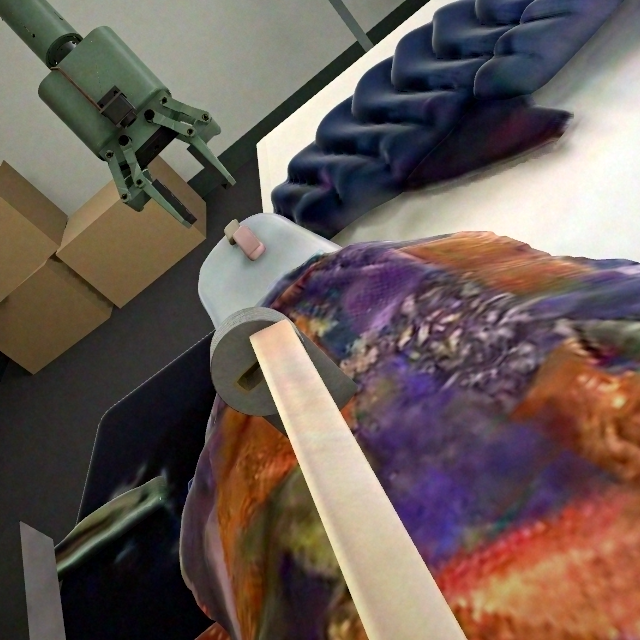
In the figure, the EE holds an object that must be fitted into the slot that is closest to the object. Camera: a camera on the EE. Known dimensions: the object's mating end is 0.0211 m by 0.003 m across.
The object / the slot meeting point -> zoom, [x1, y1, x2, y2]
[150, 210, 370, 430]
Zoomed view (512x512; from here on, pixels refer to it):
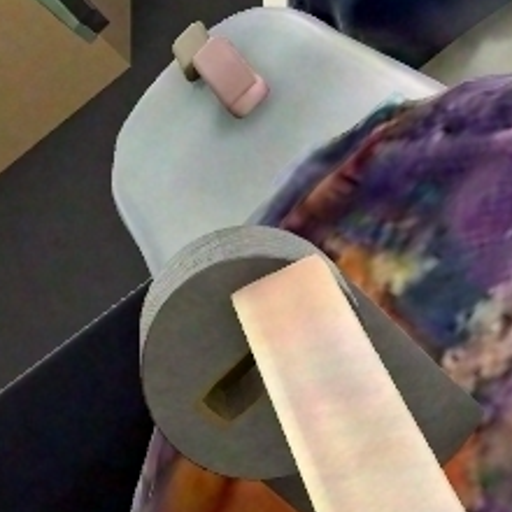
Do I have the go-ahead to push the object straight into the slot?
No. Tilt the object's tail end 2° to the left and 10° toward the viewer, pivoting on its leading end. Roll it 20° anticlockwise, as seen from its tail end. Move the object 9.7 mm to the left and 18.6 mm away from the viewer. Then push it straight in.
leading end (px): [276, 276]
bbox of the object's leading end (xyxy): [230, 254, 322, 298]
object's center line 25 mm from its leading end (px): [299, 322]
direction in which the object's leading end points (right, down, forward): [-0.24, -0.36, 0.90]
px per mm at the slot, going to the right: 4.7
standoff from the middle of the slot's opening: 1.0 mm
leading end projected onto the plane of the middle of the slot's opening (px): [276, 275]
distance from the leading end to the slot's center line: 21.0 mm
